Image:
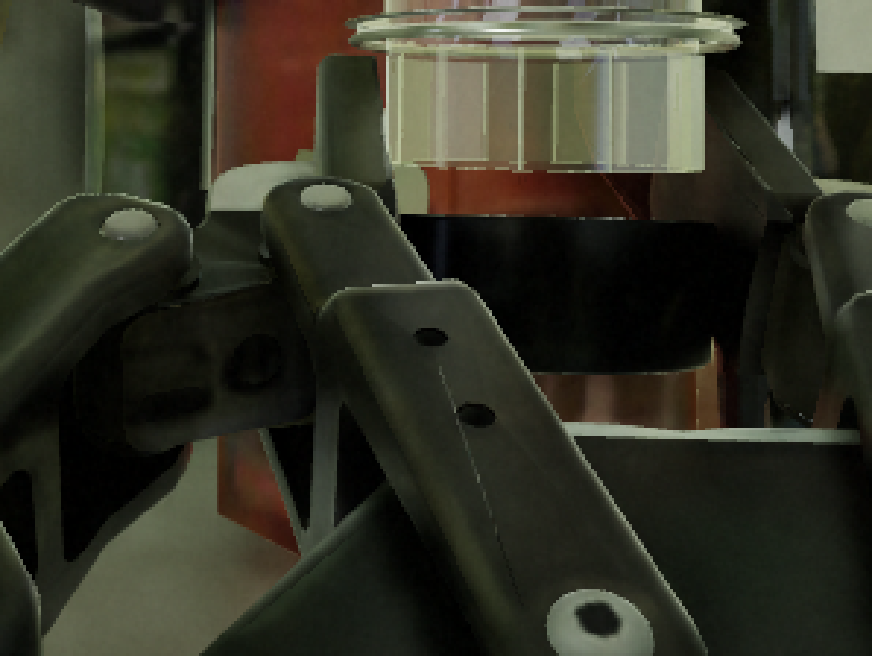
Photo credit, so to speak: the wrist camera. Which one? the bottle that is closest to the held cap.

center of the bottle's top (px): [538, 165]
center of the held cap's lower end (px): [534, 217]
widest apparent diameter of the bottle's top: 315 px
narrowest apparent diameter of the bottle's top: 9 px
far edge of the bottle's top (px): [538, 161]
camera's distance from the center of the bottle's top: 14.8 cm
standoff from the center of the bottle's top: 6.3 mm
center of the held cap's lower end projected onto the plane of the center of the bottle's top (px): [534, 163]
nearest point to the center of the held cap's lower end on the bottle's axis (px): [537, 222]
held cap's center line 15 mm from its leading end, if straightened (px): [532, 346]

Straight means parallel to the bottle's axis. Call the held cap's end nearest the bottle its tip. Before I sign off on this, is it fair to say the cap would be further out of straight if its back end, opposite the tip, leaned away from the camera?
No

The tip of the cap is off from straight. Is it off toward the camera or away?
away
